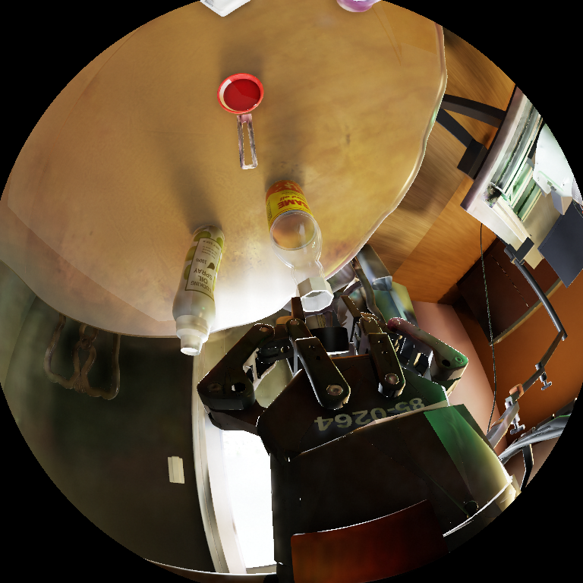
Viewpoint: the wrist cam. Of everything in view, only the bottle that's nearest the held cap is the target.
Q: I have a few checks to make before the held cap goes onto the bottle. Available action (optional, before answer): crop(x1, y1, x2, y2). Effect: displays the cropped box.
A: crop(280, 250, 390, 360)
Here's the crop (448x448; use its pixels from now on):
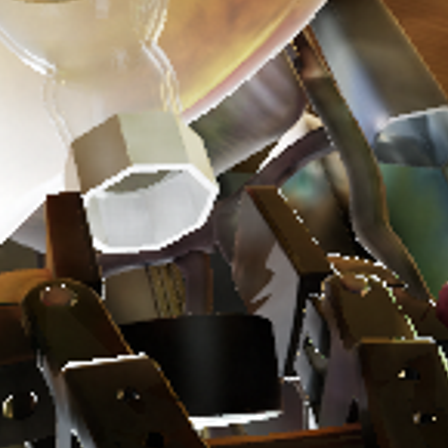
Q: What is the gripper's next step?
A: Swing the held cap's tail end 9° right and 17° towards the camera, pivoting on its leading end. Then guide it straight on.
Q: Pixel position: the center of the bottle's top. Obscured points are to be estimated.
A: (146, 210)
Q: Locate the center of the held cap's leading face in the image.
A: (177, 331)
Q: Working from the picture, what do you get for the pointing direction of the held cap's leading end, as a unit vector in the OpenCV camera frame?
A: [-0.06, -0.93, 0.35]
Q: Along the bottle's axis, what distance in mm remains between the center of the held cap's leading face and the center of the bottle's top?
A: 28.2 mm
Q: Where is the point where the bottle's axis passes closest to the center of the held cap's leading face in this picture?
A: (179, 332)
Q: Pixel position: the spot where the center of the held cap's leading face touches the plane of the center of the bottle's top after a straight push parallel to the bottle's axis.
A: (143, 208)
